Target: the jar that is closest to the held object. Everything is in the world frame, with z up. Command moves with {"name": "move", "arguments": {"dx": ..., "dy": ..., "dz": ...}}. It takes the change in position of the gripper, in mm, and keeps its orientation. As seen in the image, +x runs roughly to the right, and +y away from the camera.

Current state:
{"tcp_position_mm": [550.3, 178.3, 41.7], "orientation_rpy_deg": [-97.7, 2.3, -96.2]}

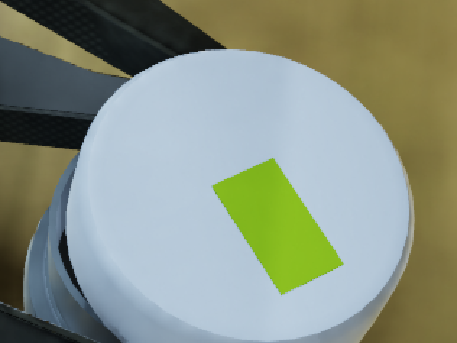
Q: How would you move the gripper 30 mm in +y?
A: {"name": "move", "arguments": {"dx": 0.0, "dy": 30.0, "dz": 0.0}}

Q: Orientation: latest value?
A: [-97.7, 2.3, -96.2]
